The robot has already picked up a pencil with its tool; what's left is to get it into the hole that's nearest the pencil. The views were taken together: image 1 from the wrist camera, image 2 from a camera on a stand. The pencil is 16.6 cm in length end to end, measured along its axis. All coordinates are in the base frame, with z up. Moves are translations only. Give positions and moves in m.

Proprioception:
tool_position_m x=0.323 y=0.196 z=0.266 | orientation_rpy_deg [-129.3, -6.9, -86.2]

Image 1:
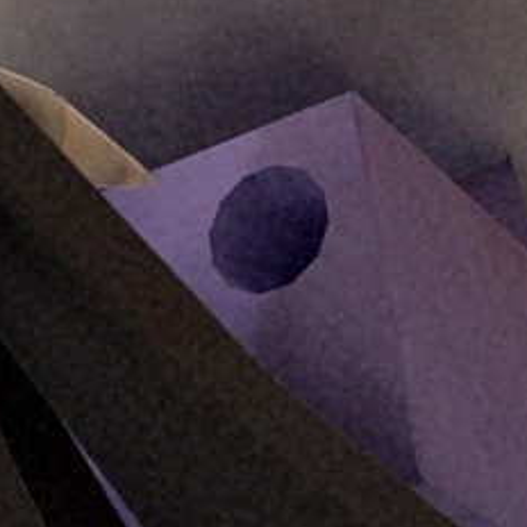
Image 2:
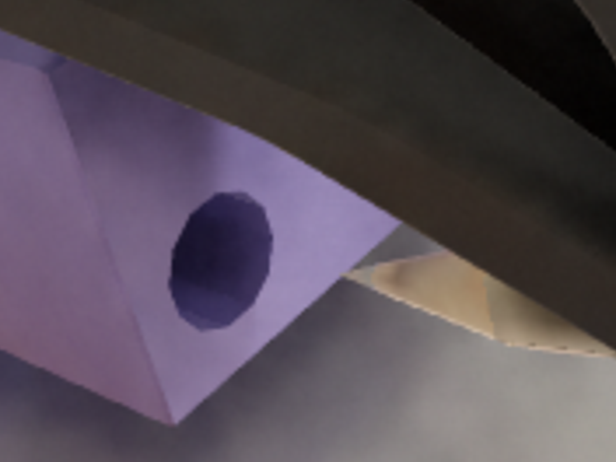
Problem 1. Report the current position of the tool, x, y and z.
x=0.323 y=0.196 z=0.266
